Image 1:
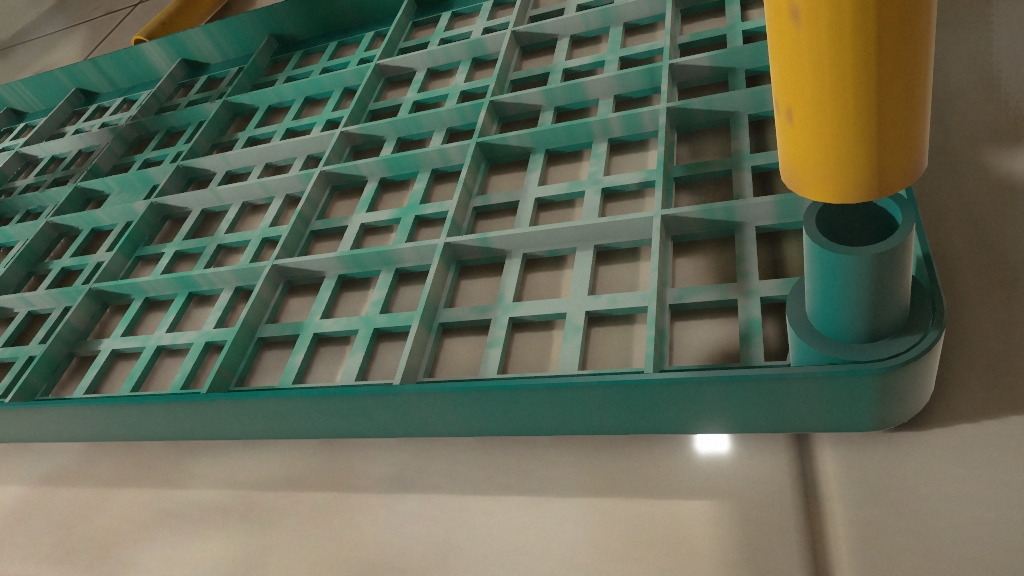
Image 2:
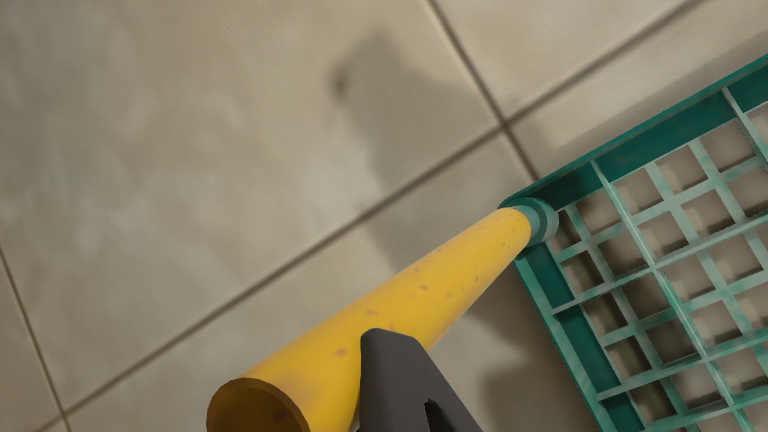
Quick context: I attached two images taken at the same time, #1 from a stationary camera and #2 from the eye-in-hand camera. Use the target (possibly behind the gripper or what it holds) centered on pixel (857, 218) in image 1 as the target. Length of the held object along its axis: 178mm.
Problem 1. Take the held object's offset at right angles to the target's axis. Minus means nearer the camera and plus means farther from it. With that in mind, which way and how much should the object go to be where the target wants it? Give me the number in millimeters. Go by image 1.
-2.1 mm

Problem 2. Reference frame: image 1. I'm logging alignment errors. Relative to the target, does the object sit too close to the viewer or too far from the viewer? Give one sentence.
It sits too far from the viewer.

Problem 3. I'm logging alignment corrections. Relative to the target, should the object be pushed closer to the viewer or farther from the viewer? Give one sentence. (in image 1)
It should be pushed closer to the viewer.

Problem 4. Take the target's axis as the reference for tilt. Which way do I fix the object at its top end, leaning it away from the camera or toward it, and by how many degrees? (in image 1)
Toward the camera, 7.2°

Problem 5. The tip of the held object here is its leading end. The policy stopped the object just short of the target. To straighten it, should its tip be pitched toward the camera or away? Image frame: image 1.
Its tip should be pitched away from the camera.

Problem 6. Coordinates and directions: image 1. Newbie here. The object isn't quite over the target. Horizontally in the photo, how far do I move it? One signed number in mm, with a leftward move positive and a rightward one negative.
-1.0 mm

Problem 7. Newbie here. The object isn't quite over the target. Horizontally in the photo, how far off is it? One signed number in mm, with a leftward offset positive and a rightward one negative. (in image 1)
+1.0 mm
